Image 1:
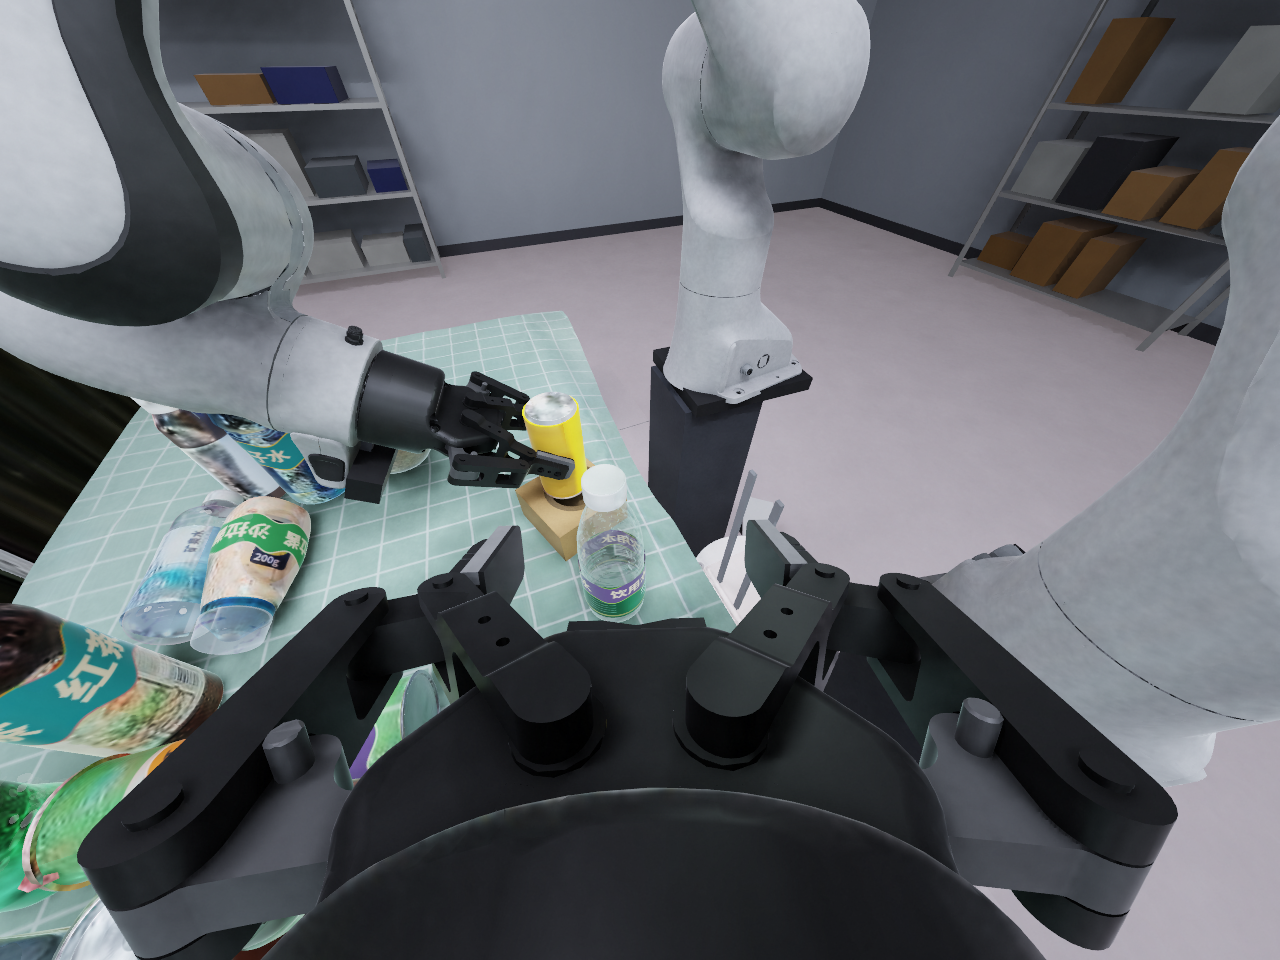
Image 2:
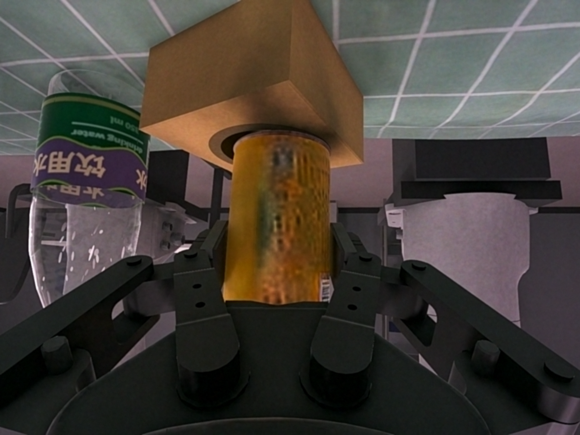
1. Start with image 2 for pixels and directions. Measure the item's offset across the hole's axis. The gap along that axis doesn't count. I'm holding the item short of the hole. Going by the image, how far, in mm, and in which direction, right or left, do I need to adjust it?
6.4 mm, left
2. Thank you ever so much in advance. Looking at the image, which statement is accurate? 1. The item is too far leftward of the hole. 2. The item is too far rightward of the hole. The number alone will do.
2
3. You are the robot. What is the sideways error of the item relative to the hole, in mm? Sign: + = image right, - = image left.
+6.4 mm
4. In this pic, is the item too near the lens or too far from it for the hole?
Too near
